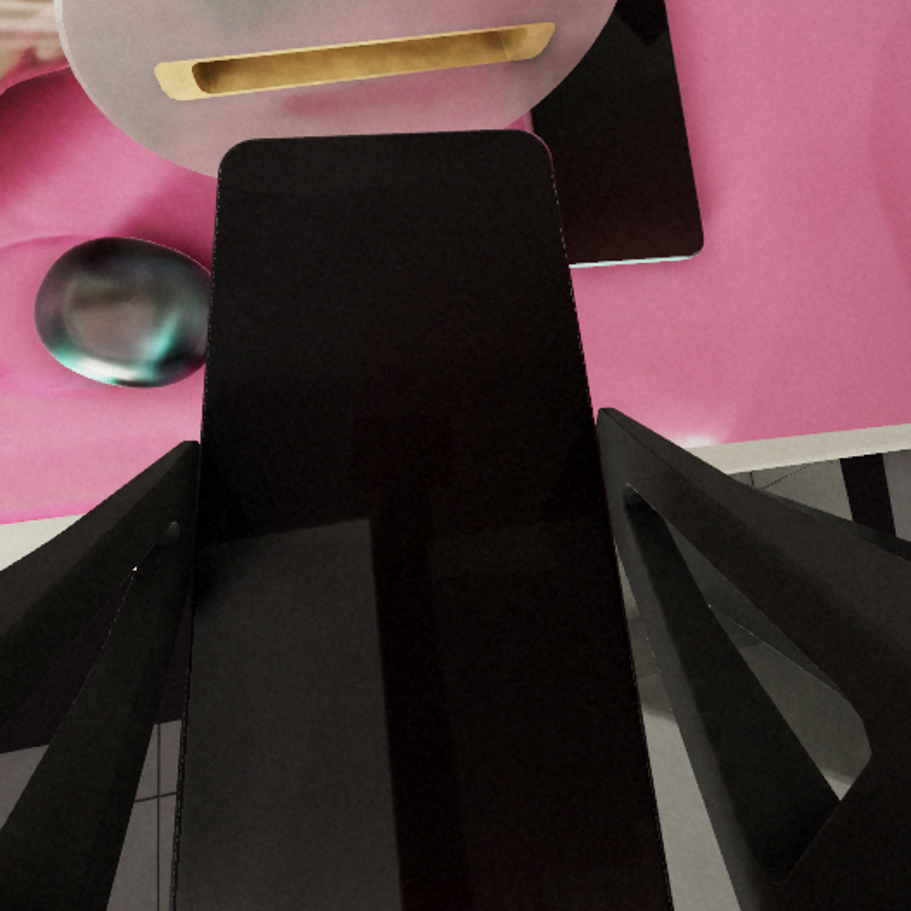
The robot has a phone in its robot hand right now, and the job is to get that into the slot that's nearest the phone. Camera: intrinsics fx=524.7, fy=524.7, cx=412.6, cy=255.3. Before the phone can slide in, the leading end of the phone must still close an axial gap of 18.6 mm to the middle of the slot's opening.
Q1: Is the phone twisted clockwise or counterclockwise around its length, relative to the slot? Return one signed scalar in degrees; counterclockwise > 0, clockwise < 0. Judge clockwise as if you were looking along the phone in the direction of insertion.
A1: 6.6
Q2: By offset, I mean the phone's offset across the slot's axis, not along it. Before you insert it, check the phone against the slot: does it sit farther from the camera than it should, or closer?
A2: Farther
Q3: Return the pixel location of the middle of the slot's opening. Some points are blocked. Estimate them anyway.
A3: [370, 60]
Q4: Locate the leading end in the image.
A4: [386, 138]
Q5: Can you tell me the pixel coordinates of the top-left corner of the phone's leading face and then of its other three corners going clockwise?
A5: [236, 135], [533, 125], [525, 141], [245, 152]
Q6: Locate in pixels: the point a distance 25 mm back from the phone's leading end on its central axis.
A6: [391, 231]
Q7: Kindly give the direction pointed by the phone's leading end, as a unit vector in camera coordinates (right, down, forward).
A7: [-0.06, -0.95, 0.32]
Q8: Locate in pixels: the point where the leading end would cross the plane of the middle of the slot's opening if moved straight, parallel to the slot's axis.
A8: [370, 78]
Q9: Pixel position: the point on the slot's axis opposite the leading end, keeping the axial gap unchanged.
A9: [387, 122]
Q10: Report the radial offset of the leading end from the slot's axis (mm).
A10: 7.1
